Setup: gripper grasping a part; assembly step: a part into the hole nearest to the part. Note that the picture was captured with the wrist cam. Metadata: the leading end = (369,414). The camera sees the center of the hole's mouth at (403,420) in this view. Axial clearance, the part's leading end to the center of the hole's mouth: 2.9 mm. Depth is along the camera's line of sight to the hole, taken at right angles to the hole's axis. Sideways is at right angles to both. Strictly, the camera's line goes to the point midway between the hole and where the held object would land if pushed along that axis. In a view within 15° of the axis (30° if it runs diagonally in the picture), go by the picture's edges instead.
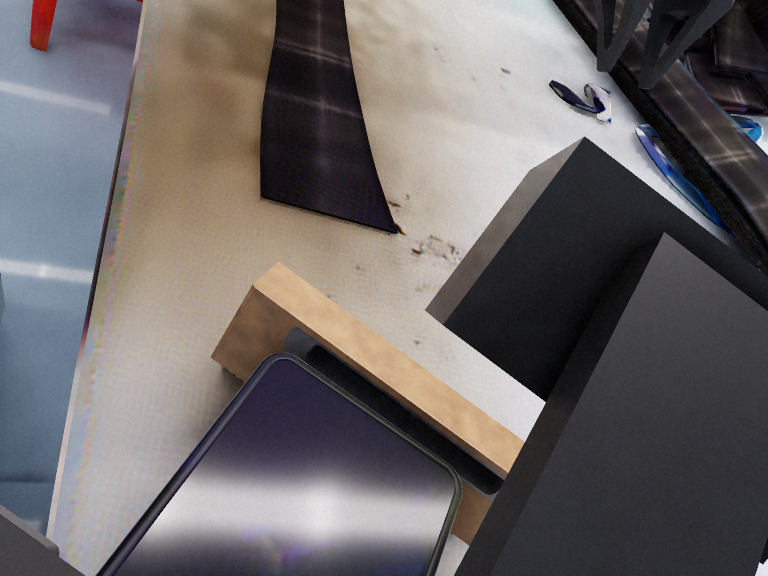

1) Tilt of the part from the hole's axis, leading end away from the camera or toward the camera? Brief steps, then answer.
Leading end at (369,414)
50 mm back along its center line: (298,547)
If it were straight, that would be at (309,528)
The difference has a component of 26.6 px away from the camera
At about 2.43 px/mm, that's 26.6 / 2.43 = 10.9 mm
Its tail end leans asin(10.9 / 50) = 13° that way, so its leading end points toward the camera
Final answer: Toward
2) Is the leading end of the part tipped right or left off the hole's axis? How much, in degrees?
1° right
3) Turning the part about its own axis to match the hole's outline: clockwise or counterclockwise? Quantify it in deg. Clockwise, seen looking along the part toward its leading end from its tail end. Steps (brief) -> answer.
Across its leading end, its midline runs from (284,354) to (454,474)
Matched to the hole, that would run from (283,354) to (454,473)
So it's rolled about 1° clockwise
Final answer: 1° counterclockwise
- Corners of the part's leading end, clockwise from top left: (288,347), (460,469), (447,478), (279,360)
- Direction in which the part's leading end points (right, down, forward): [0.37, -0.58, 0.73]
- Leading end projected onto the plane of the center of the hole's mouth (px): (372,409)
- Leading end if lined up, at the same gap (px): (401,426)
